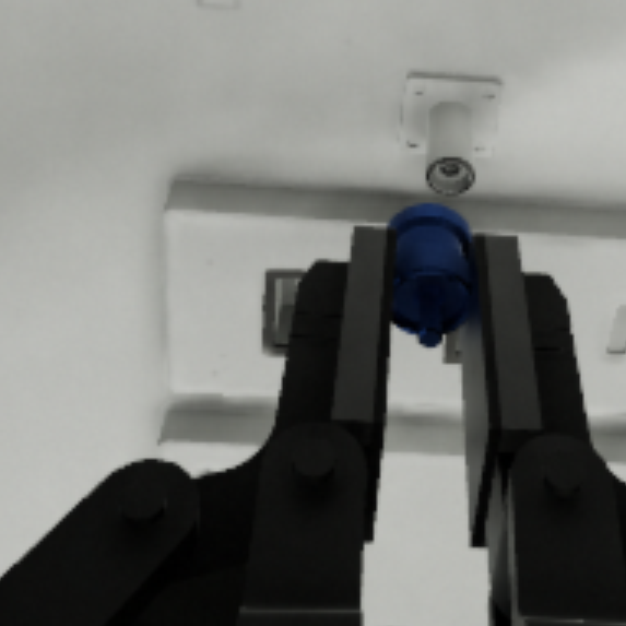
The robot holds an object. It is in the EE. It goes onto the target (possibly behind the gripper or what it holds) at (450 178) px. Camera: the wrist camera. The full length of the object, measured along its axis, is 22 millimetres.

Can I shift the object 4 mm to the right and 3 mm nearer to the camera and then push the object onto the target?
Not yet. Swing the object's rear end 7° further from the camera, pivoting on its leading end. Then make that move, and push it straight on.

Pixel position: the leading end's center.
(427, 237)

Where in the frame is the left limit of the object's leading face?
(383, 238)

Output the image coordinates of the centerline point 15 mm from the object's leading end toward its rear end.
(428, 303)

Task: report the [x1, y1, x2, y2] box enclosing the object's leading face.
[383, 201, 471, 273]

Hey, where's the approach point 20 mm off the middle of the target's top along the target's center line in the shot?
(451, 269)

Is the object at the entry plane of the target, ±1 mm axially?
no

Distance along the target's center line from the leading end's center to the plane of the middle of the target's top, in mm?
10 mm

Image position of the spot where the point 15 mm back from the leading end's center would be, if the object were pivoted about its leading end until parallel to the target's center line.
(426, 312)

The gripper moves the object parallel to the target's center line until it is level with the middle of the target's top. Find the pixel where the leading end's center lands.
(428, 192)
